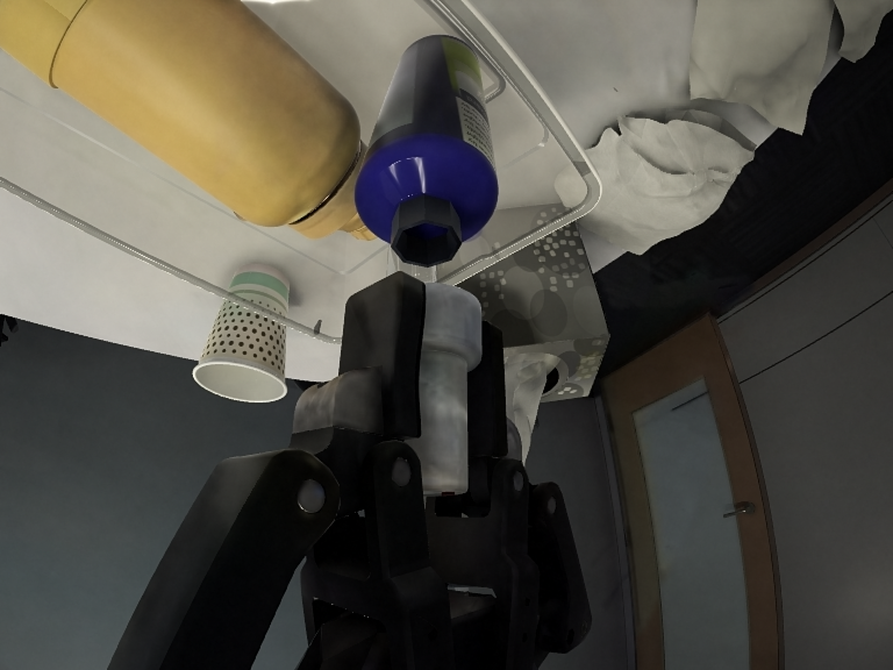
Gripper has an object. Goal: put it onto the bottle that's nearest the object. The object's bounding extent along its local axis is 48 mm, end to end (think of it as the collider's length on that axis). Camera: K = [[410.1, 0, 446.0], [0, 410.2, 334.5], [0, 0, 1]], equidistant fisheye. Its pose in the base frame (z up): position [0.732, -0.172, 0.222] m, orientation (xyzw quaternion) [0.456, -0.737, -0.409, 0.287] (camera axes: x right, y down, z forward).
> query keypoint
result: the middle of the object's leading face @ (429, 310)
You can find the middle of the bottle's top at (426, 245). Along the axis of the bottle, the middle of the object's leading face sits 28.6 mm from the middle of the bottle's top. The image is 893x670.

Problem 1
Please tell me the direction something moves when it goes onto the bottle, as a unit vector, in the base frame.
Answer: [0.00, 0.00, -1.00]
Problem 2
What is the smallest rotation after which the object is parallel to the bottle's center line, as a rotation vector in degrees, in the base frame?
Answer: [3, 3, 0]
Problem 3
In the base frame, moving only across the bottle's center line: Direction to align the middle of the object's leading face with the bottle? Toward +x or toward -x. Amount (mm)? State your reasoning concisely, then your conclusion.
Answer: Move to the right ≈ -0.3 mm, along [-0.44, -0.90, 0.00]
Move away from the viewer ≈ 5.0 mm, along [-0.90, 0.44, 0.00]
x: -0.3 × -0.44 + 5.0 × -0.9 = -4.4 mm
So: 4.4 mm -x
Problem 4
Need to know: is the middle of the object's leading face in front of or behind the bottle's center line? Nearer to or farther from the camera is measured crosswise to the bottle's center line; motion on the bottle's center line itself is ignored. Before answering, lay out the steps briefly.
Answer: Leading end at (429, 310), bottle at (426, 245)
Gap along the axis ≈ 28.6 mm
Pushed straight on, it lands at (427, 234)
Its miss has a component of 10.9 px toward the viewer
Scale that way ≈ 2.17 px/mm
Offset = 10.9 / 2.17 = 5.0 mm
So: in front
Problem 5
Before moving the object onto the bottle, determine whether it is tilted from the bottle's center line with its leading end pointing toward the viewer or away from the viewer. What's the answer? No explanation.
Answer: toward
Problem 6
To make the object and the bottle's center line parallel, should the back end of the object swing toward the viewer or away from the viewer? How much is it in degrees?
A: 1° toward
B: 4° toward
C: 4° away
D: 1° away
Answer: B
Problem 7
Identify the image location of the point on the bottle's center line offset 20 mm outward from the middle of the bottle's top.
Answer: (427, 295)
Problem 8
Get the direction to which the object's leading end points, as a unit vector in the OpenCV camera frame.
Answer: [-0.03, -0.90, 0.44]
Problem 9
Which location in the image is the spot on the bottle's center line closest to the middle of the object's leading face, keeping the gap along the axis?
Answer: (428, 320)
